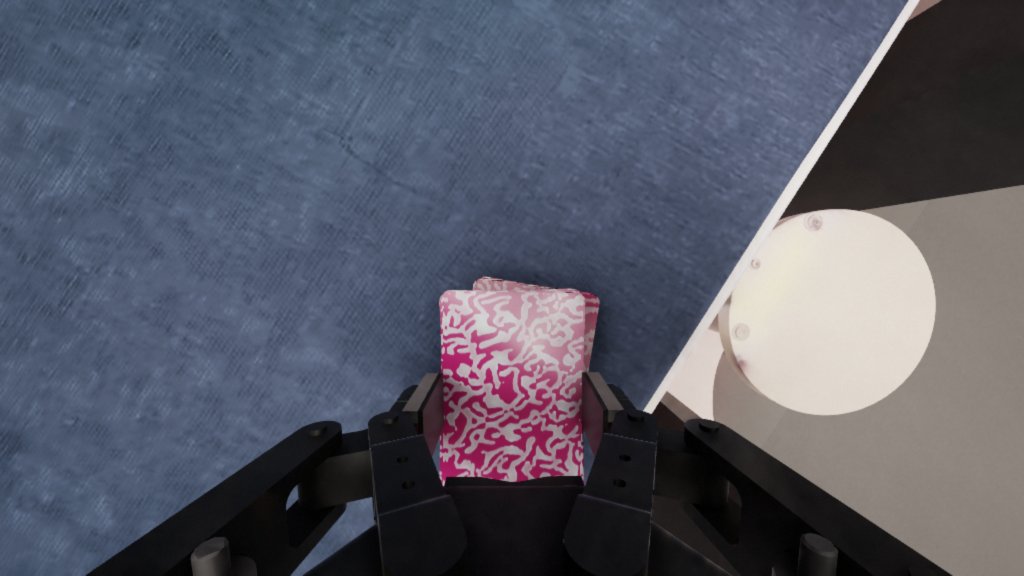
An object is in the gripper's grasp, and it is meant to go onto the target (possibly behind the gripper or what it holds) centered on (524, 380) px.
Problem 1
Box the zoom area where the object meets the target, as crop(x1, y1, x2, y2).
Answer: crop(340, 220, 690, 570)
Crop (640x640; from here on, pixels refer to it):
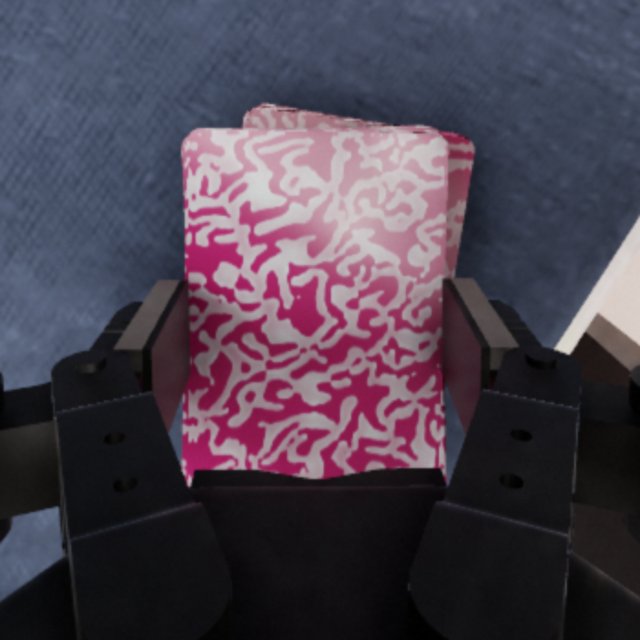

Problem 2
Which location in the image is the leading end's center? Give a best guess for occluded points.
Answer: (319, 316)

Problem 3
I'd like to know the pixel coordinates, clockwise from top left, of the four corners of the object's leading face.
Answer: (185, 130), (442, 123), (447, 494), (199, 501)

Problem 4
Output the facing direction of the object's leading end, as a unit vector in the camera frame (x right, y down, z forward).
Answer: [-0.01, -0.06, 1.00]

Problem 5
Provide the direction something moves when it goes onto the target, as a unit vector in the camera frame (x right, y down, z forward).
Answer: [-0.01, -0.06, 1.00]

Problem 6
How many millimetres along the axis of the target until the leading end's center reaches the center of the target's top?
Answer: 13.9 mm

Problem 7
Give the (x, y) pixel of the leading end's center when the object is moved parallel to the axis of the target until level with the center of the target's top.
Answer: (318, 297)

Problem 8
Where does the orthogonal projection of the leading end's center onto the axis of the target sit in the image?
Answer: (339, 312)

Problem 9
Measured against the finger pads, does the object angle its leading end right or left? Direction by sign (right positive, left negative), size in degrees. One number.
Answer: 0

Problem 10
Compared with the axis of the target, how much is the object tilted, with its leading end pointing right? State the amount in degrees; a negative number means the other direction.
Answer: 0

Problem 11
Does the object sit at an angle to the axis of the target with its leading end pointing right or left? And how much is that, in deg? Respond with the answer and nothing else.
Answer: 0°

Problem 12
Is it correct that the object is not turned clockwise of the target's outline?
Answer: Yes

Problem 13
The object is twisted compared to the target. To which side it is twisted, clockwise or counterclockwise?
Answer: Counterclockwise
